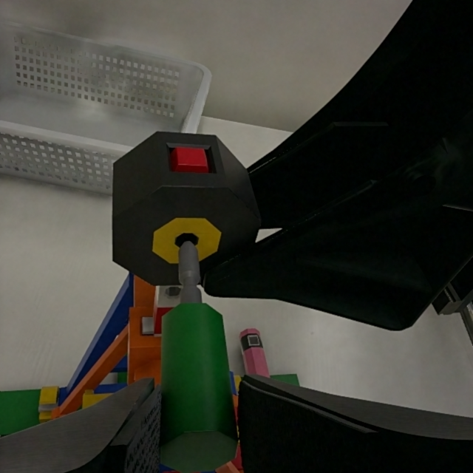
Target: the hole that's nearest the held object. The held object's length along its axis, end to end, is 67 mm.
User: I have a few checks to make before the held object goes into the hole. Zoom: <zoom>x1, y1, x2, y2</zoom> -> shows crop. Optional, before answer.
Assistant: <zoom>100, 150, 290, 340</zoom>
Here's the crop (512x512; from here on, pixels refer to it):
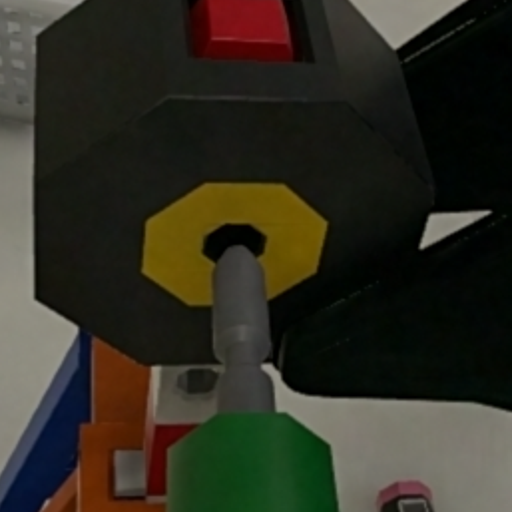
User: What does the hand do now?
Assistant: Swing the held object's tail end 3° to the right and 11° away from the viewer, pivoting on its leading end. Shift the held object 0.0066 m away from the viewer. Then push it straight in.
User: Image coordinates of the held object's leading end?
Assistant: x=237, y=254
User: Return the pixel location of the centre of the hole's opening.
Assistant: x=234, y=246
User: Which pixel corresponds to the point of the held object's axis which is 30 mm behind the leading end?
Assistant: x=247, y=442
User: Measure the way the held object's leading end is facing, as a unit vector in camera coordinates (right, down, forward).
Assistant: [-0.12, -0.59, 0.80]
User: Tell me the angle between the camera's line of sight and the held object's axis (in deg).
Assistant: 37°
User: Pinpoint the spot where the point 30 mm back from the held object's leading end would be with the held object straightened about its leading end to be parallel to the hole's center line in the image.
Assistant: x=268, y=477
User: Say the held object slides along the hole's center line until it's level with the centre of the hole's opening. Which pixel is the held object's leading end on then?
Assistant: x=230, y=209
